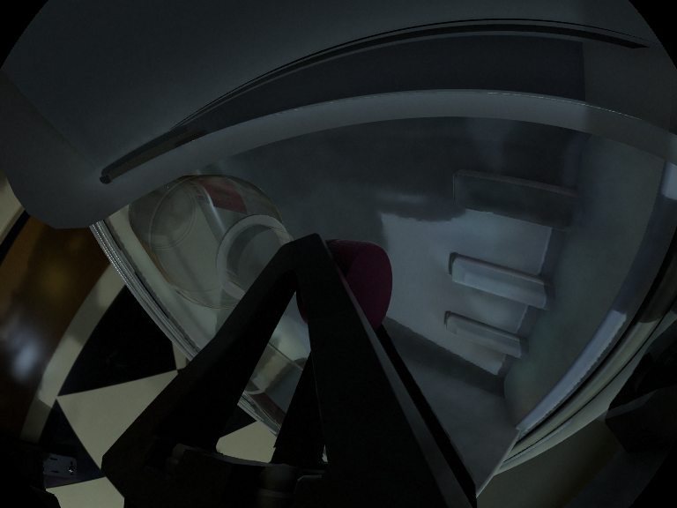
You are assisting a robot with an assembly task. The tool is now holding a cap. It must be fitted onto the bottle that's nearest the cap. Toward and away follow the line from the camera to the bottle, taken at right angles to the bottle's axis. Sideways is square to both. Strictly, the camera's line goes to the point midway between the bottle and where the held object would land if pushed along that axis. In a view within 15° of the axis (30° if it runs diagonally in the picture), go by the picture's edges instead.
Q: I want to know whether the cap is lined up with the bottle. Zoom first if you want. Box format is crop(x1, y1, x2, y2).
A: crop(180, 140, 410, 370)
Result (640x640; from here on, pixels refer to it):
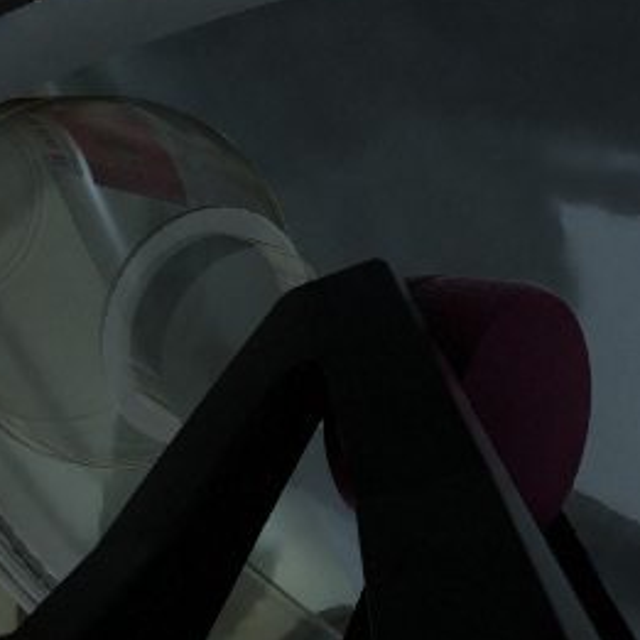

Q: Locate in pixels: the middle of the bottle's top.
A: (254, 350)

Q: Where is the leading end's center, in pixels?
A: (415, 403)

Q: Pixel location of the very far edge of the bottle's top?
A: (322, 380)

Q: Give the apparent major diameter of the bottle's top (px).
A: 210 px

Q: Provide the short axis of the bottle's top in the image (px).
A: 162 px

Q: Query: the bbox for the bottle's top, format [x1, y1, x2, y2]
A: [162, 245, 333, 448]

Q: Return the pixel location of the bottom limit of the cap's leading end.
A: (378, 529)

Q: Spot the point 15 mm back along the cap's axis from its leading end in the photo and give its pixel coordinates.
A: (523, 424)

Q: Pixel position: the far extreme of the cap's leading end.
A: (481, 433)

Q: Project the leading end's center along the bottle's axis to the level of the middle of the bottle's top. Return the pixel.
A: (331, 366)

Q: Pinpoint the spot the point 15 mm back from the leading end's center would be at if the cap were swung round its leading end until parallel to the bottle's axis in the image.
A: (517, 446)

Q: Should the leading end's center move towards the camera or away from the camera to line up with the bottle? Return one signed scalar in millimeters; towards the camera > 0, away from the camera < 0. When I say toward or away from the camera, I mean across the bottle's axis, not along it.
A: +13.1

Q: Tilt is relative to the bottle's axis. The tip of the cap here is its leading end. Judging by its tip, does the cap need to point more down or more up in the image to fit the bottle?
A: up

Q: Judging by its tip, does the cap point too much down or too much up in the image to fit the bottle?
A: down

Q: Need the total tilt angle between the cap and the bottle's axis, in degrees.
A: 9°
